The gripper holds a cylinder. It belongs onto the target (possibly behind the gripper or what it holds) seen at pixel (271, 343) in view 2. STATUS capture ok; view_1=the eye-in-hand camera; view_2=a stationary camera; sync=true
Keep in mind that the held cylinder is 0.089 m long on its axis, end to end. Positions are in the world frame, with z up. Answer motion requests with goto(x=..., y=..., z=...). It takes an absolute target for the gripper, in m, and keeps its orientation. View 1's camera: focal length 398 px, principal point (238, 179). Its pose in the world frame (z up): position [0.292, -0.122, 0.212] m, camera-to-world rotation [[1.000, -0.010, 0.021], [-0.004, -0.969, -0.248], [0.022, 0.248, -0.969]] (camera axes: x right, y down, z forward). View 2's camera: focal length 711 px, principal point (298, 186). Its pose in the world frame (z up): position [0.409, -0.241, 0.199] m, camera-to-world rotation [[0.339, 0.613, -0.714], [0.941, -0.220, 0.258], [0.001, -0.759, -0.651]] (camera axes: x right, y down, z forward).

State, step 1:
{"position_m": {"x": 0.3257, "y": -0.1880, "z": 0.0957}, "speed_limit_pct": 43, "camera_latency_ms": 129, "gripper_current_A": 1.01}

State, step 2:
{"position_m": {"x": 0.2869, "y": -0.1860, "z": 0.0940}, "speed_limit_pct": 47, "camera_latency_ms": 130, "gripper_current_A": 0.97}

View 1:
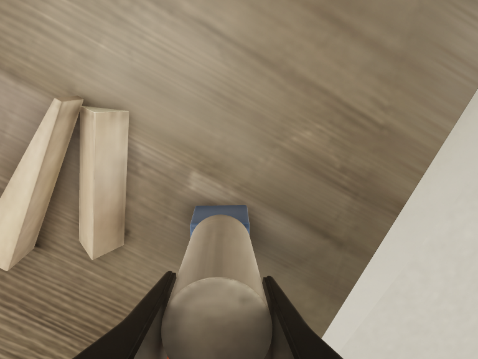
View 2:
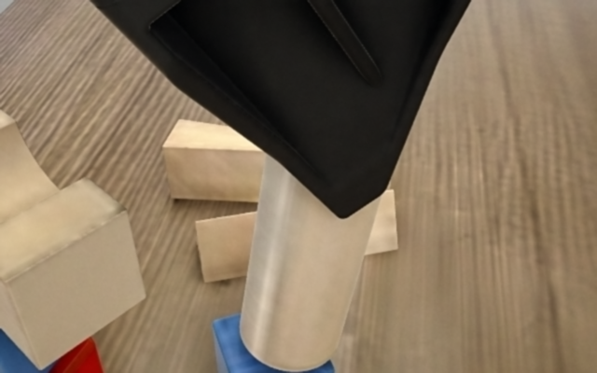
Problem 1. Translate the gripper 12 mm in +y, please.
goto(x=0.2869, y=-0.1740, z=0.0940)
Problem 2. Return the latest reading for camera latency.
130 ms
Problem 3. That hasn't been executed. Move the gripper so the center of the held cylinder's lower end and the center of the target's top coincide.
goto(x=0.2866, y=-0.1914, z=0.0899)
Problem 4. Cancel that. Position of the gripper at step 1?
{"x": 0.3257, "y": -0.1880, "z": 0.0957}
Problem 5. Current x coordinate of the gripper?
0.2869
